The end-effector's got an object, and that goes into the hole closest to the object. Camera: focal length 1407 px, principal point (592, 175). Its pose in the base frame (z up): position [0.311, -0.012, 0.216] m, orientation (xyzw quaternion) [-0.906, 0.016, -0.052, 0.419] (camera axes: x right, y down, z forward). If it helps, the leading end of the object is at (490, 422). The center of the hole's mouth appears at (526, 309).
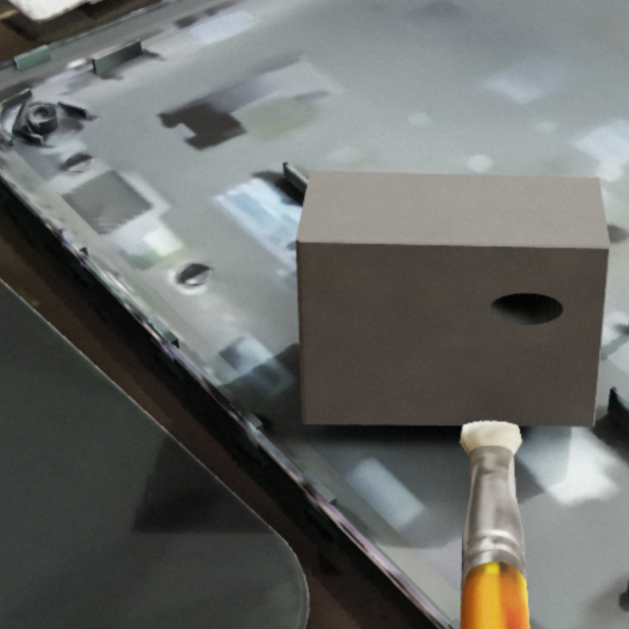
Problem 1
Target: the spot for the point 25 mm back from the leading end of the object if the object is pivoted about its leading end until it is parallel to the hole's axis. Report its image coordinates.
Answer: (492, 529)
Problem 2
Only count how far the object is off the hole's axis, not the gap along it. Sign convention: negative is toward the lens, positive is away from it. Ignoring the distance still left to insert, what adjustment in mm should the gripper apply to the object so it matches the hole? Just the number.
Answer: -5
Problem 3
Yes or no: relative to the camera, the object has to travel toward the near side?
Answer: Yes
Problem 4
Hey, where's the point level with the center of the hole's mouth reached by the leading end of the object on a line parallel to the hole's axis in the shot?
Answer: (489, 333)
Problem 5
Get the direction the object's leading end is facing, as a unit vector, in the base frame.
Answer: [0.02, 0.94, -0.35]
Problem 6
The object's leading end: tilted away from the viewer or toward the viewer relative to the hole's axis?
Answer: away
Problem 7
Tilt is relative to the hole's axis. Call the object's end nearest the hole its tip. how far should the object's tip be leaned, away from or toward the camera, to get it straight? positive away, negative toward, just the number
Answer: -8°
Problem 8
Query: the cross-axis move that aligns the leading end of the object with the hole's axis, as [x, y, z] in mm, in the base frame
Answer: [6.4, 1.0, 5.1]
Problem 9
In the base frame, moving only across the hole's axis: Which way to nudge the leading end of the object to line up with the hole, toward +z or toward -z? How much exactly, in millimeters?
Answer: 5 mm +z
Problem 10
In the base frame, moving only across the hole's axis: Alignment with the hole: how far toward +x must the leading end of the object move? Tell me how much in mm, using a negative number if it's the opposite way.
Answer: 6
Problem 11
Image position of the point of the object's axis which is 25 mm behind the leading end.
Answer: (492, 508)
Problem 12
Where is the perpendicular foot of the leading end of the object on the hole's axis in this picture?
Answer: (531, 397)
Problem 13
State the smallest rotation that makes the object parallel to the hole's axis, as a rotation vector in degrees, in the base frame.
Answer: [8, 0, 0]
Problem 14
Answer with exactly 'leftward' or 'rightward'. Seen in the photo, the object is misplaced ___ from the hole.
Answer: leftward
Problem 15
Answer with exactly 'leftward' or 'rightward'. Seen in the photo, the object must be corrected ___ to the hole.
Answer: rightward
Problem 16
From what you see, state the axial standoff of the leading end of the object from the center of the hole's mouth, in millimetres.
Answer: 26
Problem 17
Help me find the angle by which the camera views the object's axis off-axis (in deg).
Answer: 30
